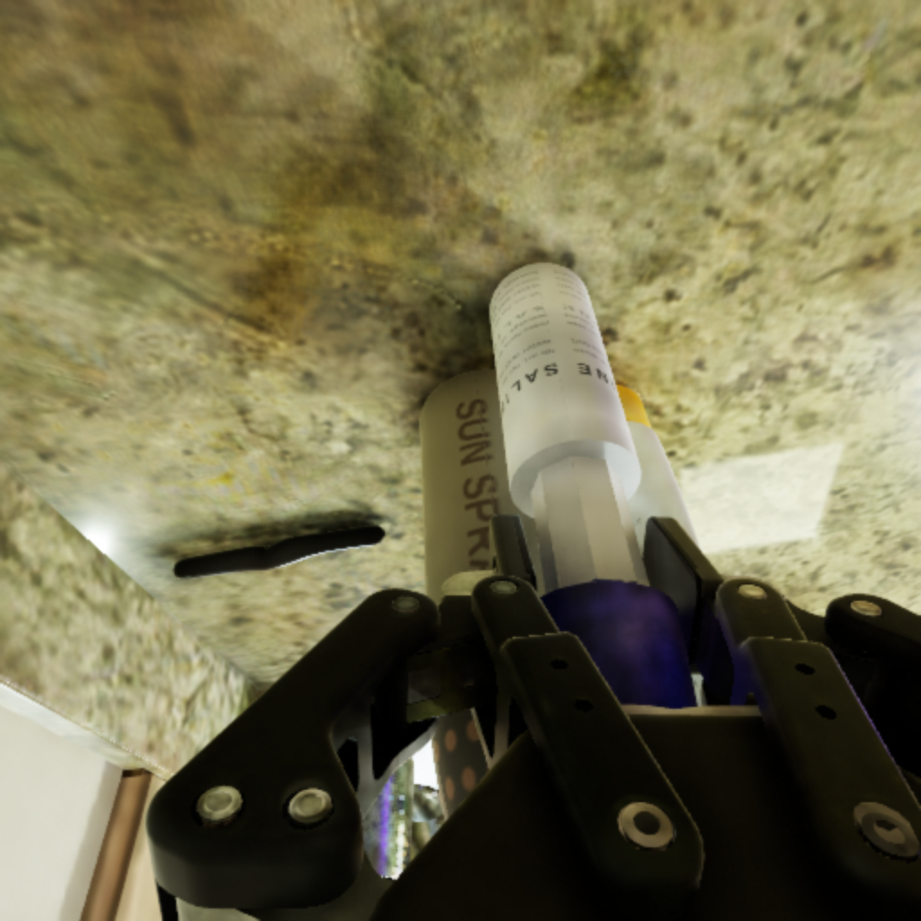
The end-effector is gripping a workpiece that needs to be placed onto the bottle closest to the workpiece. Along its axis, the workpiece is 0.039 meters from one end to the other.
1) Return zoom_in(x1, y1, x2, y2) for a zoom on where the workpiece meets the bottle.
zoom_in(490, 530, 740, 780)
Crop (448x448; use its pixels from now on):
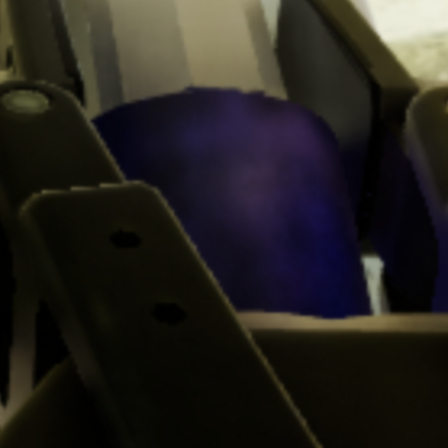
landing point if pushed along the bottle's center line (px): (189, 137)
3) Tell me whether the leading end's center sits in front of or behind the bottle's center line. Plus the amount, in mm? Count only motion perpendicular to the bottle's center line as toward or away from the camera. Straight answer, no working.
behind, 0.5 mm
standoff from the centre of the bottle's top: 3.2 mm
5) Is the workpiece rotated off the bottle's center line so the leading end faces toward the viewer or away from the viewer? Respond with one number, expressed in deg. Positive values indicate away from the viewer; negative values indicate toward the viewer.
0
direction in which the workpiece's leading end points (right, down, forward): [0.01, -0.75, 0.66]
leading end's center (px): (194, 159)
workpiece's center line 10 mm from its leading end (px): (204, 235)
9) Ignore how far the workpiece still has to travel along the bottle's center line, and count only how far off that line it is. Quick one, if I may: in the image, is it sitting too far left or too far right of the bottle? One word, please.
left
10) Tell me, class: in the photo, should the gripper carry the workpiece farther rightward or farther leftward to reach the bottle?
It should carry it farther rightward.
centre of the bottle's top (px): (198, 134)
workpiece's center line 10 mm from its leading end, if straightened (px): (209, 234)
